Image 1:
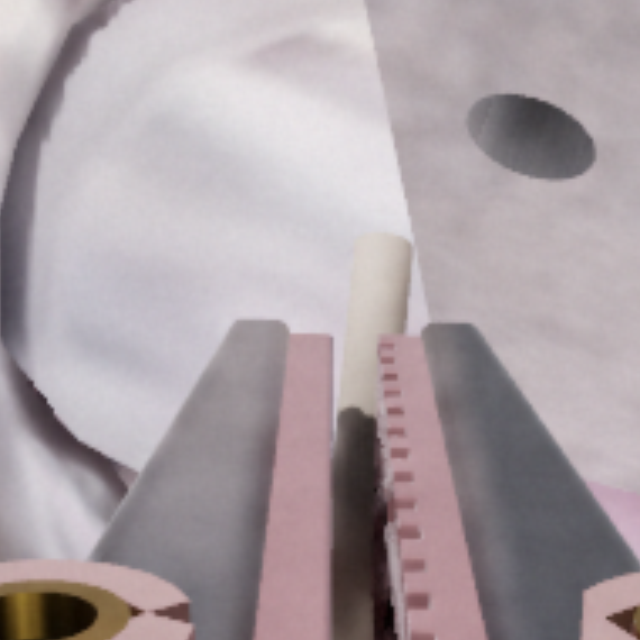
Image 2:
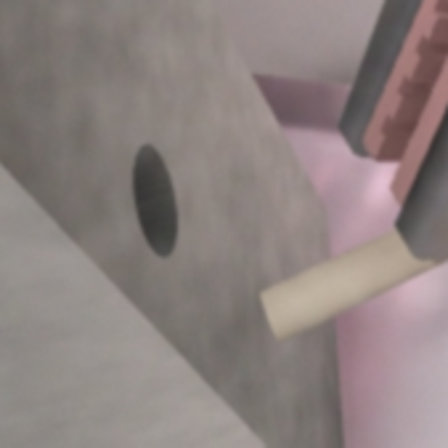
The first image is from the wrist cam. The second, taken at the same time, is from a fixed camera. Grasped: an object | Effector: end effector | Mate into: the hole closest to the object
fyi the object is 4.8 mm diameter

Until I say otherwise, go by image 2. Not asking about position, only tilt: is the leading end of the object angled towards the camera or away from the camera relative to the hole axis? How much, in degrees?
towards, 10°
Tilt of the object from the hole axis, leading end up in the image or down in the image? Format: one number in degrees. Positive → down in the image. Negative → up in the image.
10
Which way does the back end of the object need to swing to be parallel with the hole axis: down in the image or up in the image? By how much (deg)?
down, 10°
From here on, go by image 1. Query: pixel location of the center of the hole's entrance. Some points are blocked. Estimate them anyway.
[530, 138]
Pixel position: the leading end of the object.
[383, 247]
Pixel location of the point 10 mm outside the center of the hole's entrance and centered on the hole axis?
[488, 253]
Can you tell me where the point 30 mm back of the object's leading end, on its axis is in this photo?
[348, 610]
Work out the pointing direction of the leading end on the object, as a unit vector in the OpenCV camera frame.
[0.09, -0.98, 0.20]
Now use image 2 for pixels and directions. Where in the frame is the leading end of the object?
[270, 317]
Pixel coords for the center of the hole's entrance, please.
[156, 200]
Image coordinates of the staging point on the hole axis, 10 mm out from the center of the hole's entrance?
[269, 170]
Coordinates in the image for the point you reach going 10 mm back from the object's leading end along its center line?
[377, 266]
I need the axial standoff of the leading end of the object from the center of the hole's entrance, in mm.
8 mm
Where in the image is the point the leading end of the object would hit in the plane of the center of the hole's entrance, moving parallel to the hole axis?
[184, 342]
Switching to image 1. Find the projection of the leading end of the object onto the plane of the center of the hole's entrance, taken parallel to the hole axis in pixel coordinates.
[414, 167]
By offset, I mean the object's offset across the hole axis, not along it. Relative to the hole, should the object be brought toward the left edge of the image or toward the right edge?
It should be brought toward the right edge.
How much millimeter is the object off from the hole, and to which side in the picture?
8 mm to the left
